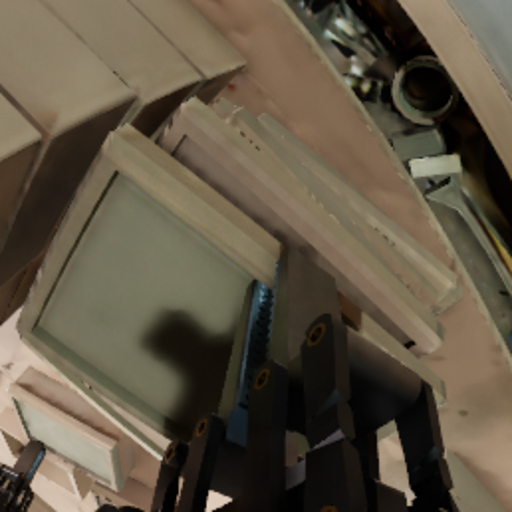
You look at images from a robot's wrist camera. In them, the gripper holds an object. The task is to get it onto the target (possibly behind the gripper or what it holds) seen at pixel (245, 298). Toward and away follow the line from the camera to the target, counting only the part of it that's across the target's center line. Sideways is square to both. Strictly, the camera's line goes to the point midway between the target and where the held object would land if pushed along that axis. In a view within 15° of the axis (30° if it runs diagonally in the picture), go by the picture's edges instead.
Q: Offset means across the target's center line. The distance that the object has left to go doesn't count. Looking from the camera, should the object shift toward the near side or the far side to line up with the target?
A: Far side
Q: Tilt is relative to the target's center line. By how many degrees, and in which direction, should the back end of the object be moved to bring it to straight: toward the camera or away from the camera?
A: 7°, away from the camera
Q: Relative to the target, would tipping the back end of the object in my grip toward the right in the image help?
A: No
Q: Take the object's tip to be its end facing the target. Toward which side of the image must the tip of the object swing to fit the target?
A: Right
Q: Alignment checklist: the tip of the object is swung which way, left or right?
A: left
